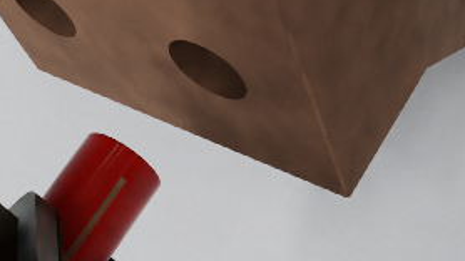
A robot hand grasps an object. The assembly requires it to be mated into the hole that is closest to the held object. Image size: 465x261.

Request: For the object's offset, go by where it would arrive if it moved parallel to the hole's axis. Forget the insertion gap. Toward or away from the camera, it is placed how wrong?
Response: Too far away from the camera
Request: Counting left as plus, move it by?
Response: -3 mm
